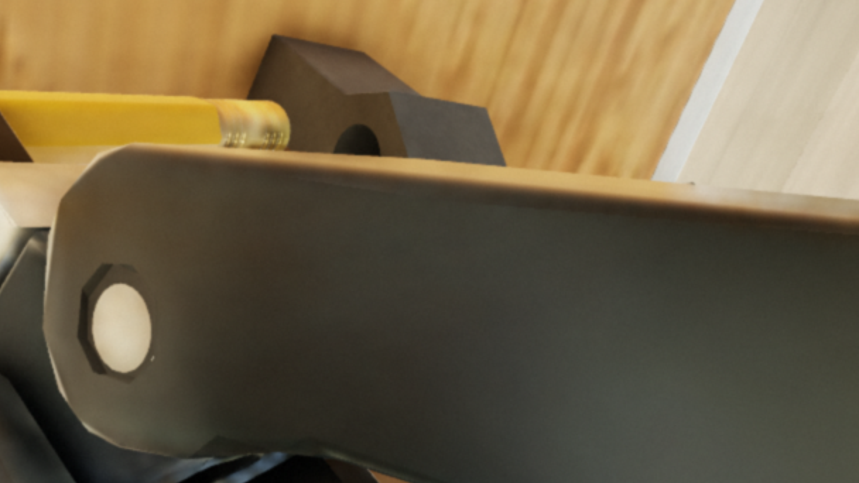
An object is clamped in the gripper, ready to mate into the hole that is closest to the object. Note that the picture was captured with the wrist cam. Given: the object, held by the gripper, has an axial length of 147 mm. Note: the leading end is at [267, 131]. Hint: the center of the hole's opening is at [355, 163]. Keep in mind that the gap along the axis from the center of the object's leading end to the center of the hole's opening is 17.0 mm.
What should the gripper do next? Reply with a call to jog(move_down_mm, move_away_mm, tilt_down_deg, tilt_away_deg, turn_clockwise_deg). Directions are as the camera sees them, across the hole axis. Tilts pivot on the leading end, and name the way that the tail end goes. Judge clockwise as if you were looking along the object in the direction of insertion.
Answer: jog(2.6, 3.0, -5, 18, 0)

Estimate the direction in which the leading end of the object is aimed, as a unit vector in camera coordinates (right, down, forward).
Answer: [0.60, 0.02, 0.80]

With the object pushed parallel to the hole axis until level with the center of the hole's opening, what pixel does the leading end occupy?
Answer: [372, 146]

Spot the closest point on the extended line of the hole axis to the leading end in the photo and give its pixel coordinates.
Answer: [251, 150]

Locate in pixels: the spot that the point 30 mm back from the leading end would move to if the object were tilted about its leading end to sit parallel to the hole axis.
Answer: [46, 99]
